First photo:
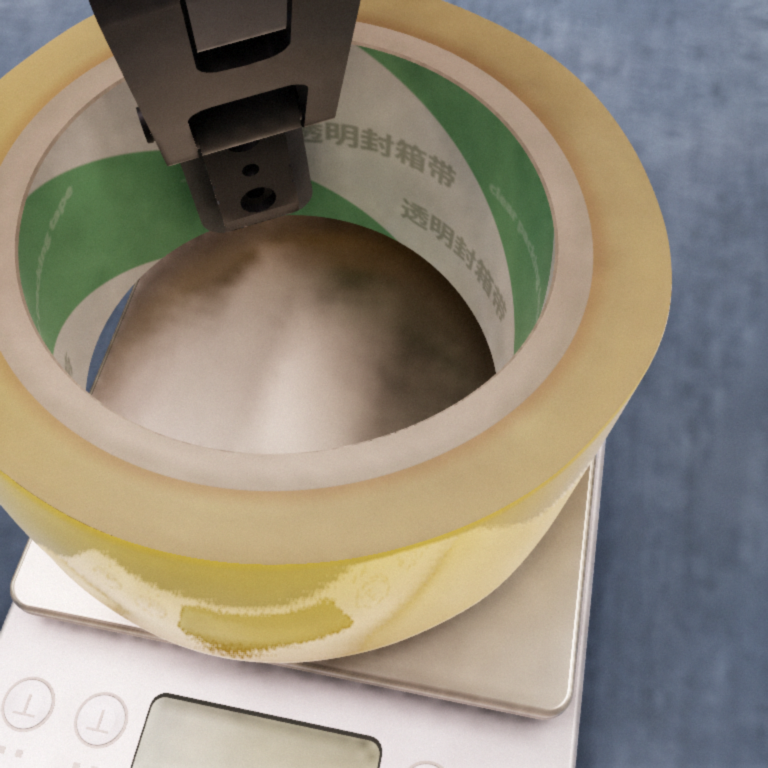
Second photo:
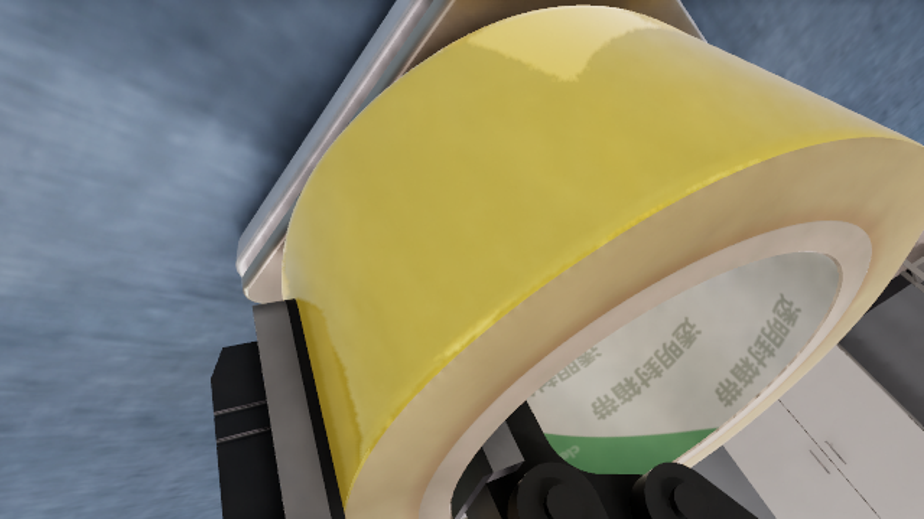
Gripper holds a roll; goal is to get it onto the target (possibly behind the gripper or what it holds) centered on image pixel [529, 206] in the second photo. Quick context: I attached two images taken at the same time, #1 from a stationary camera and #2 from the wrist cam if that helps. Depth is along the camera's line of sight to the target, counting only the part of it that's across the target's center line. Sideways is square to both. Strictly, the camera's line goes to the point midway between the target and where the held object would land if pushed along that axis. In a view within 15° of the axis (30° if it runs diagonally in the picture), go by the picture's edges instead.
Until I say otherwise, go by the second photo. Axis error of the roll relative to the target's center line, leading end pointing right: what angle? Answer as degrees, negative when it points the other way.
-4

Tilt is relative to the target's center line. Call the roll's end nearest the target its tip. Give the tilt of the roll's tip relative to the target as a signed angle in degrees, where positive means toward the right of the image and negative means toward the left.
-4°

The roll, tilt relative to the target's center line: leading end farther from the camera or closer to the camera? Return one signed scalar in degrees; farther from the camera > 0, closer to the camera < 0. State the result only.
+3

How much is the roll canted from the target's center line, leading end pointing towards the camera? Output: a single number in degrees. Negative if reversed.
-3

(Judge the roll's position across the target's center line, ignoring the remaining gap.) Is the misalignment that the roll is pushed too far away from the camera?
Yes

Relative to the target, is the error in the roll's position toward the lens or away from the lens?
Away from the lens

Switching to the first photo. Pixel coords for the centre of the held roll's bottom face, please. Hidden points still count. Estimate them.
(300, 376)

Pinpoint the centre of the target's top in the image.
(339, 410)

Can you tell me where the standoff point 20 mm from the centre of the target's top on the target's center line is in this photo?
(332, 357)

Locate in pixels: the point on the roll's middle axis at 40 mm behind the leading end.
(299, 242)

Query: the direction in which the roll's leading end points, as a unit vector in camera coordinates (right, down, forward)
[-0.07, 0.50, 0.86]

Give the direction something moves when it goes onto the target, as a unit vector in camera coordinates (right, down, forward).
[0.02, 0.50, 0.87]

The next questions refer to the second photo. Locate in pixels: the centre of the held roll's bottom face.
(521, 249)

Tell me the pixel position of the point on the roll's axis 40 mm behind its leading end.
(624, 384)

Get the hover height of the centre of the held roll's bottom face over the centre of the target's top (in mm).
8.6 mm

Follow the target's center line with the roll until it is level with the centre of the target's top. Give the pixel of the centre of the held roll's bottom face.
(505, 225)

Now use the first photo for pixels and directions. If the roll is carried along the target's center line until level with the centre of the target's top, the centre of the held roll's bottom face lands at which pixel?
(305, 398)
